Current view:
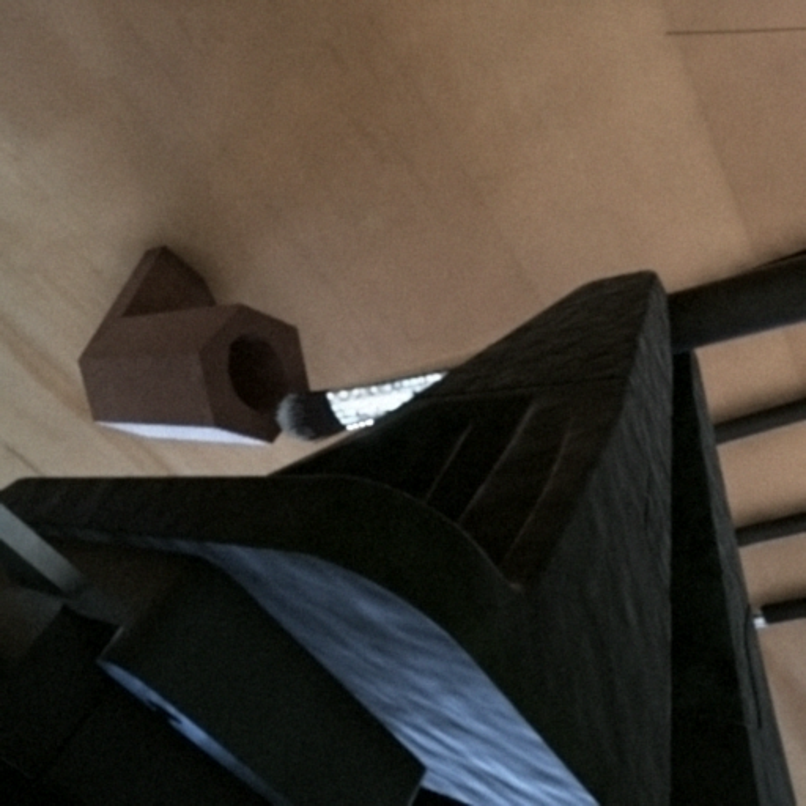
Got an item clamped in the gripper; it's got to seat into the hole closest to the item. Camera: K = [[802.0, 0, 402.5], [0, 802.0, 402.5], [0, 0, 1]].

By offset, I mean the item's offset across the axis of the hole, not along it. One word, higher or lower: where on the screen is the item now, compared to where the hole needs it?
lower

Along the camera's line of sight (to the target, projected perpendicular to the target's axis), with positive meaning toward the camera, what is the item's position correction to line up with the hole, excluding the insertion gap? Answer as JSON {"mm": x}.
{"mm": 2.7}

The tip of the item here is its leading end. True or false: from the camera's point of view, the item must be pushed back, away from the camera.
False

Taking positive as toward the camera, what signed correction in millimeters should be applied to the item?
+2.7 mm

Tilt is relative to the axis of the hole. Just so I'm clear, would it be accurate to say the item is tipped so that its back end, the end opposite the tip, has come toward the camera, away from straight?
No

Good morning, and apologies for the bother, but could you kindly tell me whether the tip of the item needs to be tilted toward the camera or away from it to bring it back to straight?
Away

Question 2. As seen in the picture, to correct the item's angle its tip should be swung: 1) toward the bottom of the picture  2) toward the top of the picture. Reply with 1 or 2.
2
